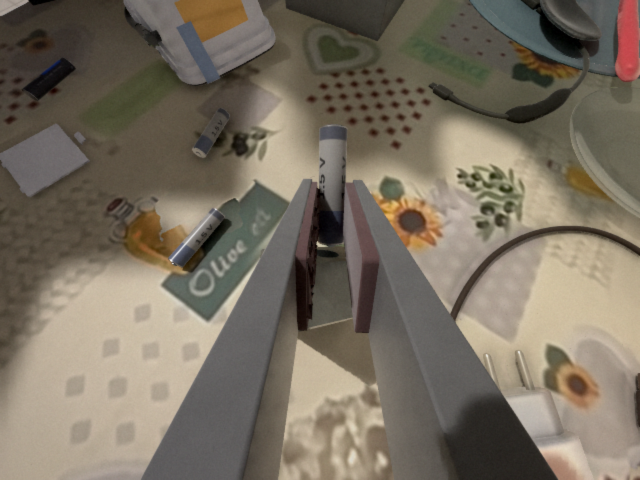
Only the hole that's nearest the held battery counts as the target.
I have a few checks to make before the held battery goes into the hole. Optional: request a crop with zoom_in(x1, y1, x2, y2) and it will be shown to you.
zoom_in(270, 150, 400, 280)
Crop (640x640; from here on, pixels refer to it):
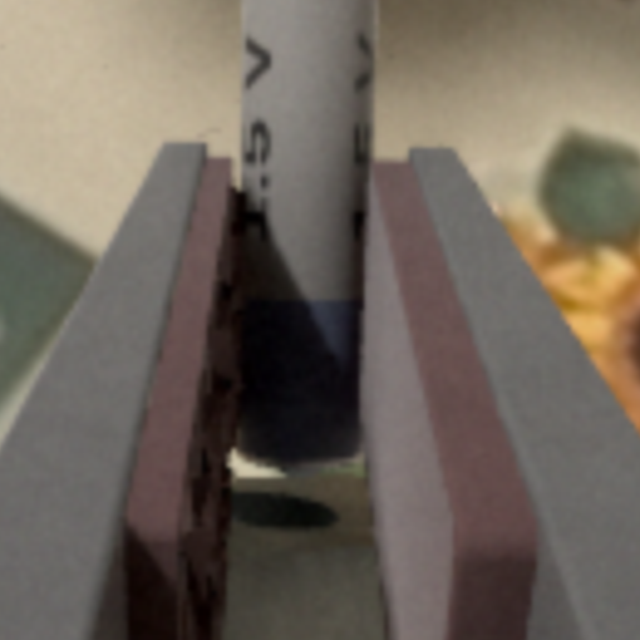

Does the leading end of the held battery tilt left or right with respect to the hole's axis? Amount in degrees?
Right, 5°

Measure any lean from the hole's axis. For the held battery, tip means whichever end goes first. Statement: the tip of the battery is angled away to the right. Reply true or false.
true

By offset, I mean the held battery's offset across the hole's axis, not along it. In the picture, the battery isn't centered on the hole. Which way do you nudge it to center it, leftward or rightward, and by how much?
Leftward, 2.0 mm

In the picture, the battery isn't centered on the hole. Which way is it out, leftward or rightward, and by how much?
Rightward, 2.0 mm
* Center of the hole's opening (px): [270, 509]
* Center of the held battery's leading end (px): [299, 472]
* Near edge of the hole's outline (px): [267, 527]
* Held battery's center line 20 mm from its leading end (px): [305, 220]
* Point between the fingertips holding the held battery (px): [303, 275]
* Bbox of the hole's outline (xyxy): [201, 490, 338, 529]
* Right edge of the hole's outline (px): [339, 517]
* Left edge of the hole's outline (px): [201, 501]
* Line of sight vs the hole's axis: 75°
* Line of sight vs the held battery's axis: 78°
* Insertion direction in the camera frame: [-0.11, 0.97, 0.21]
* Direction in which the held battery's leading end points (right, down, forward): [-0.01, 0.98, 0.19]
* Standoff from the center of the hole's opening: 3.4 mm
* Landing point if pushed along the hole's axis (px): [294, 512]
